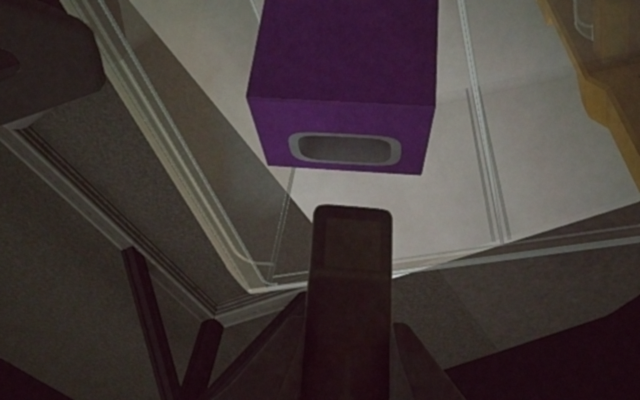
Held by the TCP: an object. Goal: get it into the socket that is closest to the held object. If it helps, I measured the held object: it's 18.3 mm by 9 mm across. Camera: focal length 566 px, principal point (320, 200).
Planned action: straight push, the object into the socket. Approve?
Not yet. Swing the object's back end 2.4 degrees left and 3.9 degrees farther from the camera, pivoting on its leading end. Turn it 7.4 degrees counterclockwise, as seen from its back end. Move the object 3 mm left and 15 mm closer to the camera. Then guide it straight in.
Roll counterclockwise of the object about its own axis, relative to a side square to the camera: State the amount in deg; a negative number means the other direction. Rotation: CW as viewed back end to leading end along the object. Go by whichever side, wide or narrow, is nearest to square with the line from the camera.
-5.5
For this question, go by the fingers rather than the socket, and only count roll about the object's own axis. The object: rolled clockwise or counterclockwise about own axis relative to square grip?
Clockwise
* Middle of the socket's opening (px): (344, 149)
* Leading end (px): (352, 212)
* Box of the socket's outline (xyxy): [297, 135, 391, 162]
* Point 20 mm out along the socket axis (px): (335, 236)
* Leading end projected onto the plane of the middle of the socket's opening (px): (355, 182)
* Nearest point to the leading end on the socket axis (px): (341, 182)
